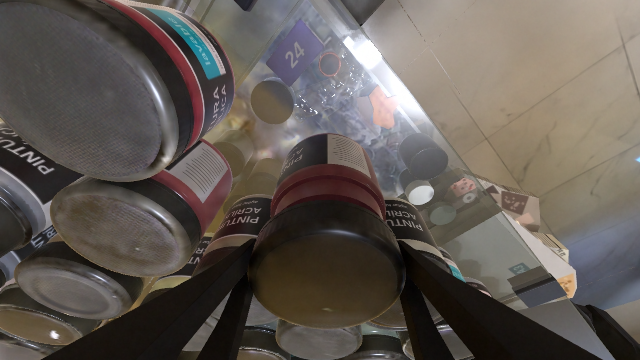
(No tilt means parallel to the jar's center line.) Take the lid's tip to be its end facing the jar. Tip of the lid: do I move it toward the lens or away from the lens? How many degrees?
Toward the lens, 4°
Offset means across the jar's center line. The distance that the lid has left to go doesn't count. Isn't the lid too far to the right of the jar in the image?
No
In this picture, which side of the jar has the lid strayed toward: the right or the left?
It has strayed toward the left.
